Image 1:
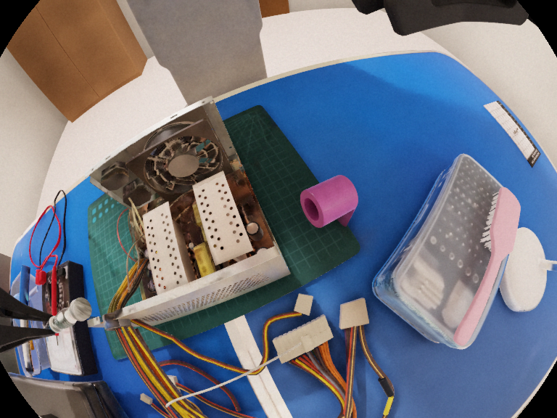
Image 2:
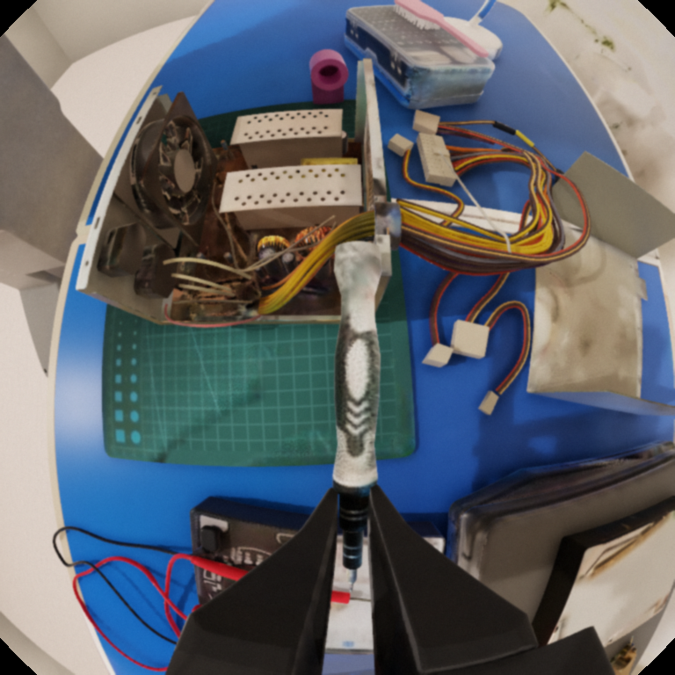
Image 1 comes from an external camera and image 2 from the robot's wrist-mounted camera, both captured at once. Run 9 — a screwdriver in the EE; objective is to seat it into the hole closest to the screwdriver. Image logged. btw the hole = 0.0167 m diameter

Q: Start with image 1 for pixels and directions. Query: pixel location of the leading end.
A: (83, 307)
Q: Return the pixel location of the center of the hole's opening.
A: (311, 209)
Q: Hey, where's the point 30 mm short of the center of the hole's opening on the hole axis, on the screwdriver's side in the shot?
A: (271, 228)
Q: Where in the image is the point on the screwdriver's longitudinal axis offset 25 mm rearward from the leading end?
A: (72, 314)
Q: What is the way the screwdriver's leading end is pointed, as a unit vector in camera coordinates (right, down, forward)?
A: [0.87, -0.47, -0.11]
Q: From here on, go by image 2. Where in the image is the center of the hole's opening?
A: (329, 75)
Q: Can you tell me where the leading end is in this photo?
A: (357, 246)
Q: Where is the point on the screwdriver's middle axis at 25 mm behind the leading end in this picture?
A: (357, 320)
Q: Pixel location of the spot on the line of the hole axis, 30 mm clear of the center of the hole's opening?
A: (333, 88)
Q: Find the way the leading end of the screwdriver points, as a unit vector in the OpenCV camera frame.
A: [0.01, -1.00, -0.02]
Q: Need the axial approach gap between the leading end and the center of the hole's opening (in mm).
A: 172.2
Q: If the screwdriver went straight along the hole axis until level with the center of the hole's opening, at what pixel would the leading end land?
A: (323, 73)
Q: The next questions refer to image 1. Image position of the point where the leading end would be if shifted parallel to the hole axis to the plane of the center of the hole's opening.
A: (308, 203)
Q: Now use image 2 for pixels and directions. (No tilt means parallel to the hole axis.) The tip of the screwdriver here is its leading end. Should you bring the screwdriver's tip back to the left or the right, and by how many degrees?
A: The left, 10°
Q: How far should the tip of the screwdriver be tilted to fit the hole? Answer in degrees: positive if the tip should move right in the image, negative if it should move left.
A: -10°
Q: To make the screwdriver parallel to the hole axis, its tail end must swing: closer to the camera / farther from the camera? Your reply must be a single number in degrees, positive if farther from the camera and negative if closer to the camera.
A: -22
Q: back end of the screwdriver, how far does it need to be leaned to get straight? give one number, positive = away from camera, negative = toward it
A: -22°
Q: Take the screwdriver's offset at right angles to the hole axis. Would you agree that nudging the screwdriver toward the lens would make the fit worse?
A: Yes
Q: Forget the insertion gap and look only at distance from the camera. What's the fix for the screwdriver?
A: Move it away from the camera.
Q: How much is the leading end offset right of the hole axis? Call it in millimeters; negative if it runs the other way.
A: -3.8
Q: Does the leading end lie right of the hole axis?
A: No
